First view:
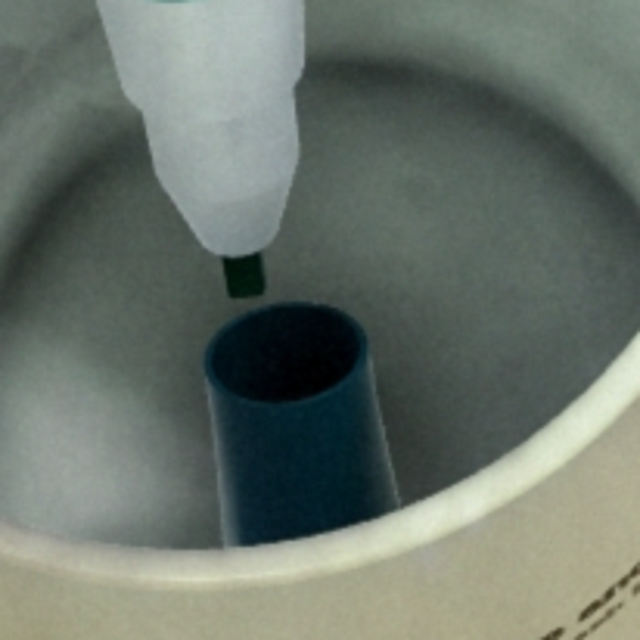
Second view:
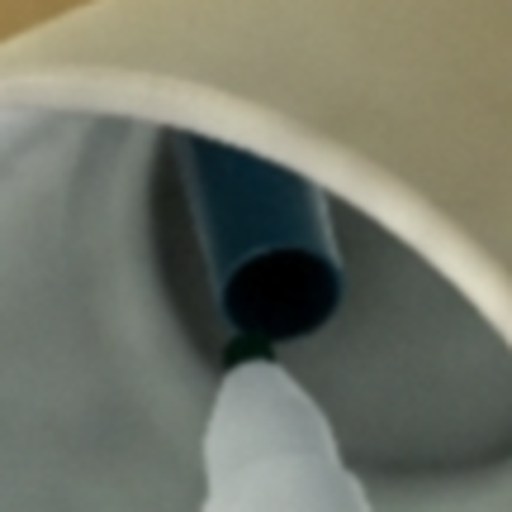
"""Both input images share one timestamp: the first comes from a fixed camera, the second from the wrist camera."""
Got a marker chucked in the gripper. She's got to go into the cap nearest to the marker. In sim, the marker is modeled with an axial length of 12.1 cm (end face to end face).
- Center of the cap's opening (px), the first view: (285, 353)
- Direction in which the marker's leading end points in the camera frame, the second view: [-0.14, -0.73, 0.67]

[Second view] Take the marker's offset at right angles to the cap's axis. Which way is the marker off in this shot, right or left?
It's off to the left.

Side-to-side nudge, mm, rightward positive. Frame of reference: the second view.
4.1 mm
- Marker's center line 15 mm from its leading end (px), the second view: (274, 440)
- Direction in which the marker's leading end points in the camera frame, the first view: [0.07, 0.78, 0.62]

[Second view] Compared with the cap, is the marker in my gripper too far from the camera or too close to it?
It's too close to the camera.

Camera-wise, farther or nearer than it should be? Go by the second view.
Nearer

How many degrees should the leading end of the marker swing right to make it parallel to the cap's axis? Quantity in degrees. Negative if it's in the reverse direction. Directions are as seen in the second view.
0
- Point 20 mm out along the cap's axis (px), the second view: (311, 419)

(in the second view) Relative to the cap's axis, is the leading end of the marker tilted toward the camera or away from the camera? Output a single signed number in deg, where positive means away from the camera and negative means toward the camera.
0

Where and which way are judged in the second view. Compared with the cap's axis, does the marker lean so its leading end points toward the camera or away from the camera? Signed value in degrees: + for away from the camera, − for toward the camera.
0
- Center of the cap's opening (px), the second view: (280, 294)
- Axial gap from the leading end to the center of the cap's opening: 12.3 mm
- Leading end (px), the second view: (251, 337)
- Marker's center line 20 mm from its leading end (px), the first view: (219, 107)
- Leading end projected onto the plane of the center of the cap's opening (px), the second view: (235, 262)
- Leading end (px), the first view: (249, 296)
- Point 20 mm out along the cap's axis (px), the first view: (257, 172)
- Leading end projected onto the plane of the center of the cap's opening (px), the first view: (267, 407)

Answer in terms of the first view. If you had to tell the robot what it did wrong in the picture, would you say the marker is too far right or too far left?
I'd say it's too far left.

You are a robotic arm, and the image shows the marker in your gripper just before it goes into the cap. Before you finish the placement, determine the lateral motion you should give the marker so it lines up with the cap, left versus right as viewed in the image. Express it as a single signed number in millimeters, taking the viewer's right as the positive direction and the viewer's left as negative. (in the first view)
+2.3 mm
